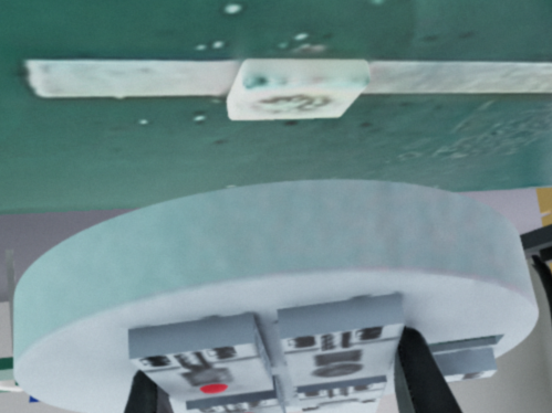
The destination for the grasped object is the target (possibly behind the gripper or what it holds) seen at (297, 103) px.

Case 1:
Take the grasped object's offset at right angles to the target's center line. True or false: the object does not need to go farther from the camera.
False
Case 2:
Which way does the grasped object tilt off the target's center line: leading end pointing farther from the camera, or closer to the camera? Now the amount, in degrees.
13.6° farther
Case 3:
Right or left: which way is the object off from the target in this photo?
It's off to the left.
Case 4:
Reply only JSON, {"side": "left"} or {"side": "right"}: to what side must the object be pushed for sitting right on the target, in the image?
{"side": "right"}
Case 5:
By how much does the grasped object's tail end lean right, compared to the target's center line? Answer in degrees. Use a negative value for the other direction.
0.3
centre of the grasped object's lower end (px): x=276, y=302
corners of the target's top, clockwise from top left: x=245, y=83, x=375, y=82, x=340, y=120, x=225, y=122
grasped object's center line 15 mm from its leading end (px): x=284, y=368
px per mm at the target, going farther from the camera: 1.6
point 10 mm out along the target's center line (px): x=302, y=143
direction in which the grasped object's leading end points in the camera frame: [-0.11, -0.93, 0.36]
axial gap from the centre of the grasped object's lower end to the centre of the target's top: 47.6 mm
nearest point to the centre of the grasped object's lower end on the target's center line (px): x=324, y=299
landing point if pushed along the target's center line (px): x=250, y=97
